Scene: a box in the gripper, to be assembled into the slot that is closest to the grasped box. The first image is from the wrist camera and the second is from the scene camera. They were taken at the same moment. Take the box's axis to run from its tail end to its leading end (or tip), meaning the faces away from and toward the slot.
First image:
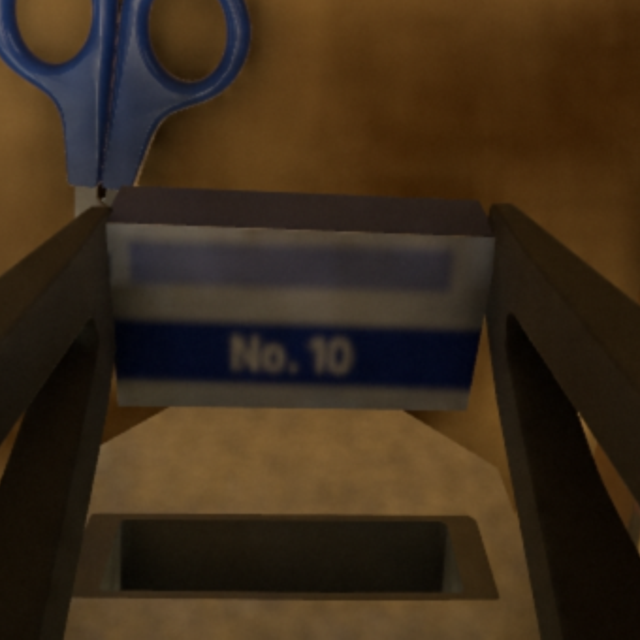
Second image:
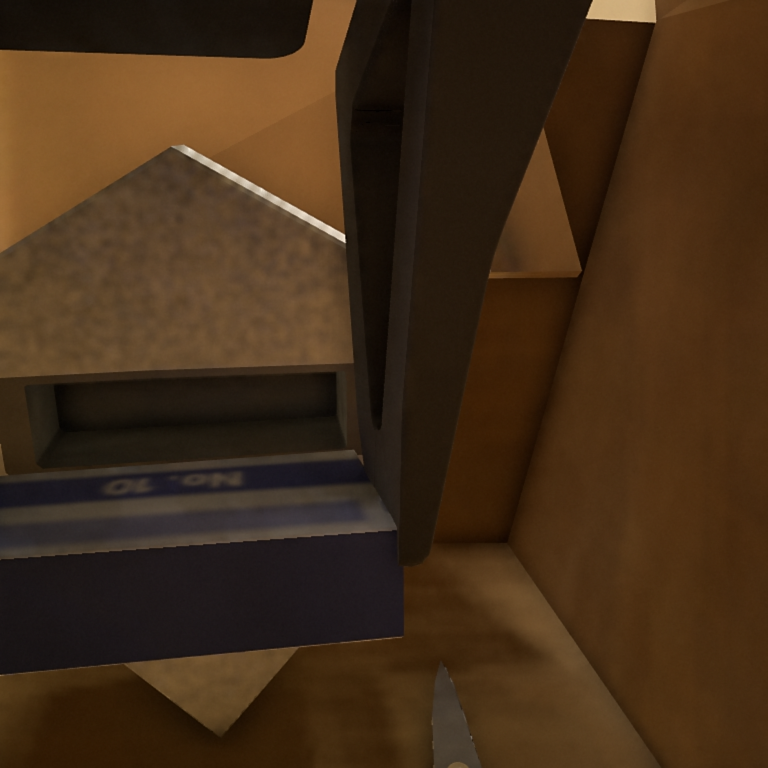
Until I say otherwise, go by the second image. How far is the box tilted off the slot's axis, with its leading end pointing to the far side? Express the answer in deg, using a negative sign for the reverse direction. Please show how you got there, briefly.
If it were straight, the box would be seen about 27° from end-on
It's seen about 23° from end-on
Its tail end leans 27 - 23 = 4° to the near side, so its leading end points to the far side
So: 4
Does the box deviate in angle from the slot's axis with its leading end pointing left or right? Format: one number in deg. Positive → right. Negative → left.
1
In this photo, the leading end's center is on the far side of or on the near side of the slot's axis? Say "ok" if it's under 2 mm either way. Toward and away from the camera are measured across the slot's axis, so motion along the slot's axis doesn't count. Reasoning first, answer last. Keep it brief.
The second image: leading end at (178, 506), slot at (193, 418)
The first image: leading end at (295, 382), slot at (284, 554)
Let g be the gap along the axis, d the offset away from the second image's camera, and s the offset to the right in the second image
s ≈ 0.3 mm
In the second image it looks 12.1 mm out along the axis: 0.35 g + 0.94 d = 12.1
In the first image it looks 22.1 mm out along the axis: 0.76 g + 0.63 d + 0.15 s = 22.1
Solving: g = 26.5 mm, d = 3.0 mm
So: Far side
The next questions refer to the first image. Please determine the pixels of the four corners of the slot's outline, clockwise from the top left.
(119, 519), (446, 521), (464, 592), (97, 592)
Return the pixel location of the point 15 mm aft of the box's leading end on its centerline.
(300, 290)
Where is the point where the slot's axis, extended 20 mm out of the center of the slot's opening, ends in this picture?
(289, 433)
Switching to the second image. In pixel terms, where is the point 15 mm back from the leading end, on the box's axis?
(165, 555)
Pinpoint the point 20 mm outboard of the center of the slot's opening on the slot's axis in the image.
(184, 466)
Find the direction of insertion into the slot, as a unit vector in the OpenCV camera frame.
[-0.16, -0.30, 0.94]
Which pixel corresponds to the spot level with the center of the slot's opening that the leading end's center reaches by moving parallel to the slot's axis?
(191, 435)
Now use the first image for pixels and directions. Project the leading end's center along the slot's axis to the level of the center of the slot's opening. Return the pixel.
(288, 539)
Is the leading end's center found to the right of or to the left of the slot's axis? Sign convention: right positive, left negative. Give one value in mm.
0.5
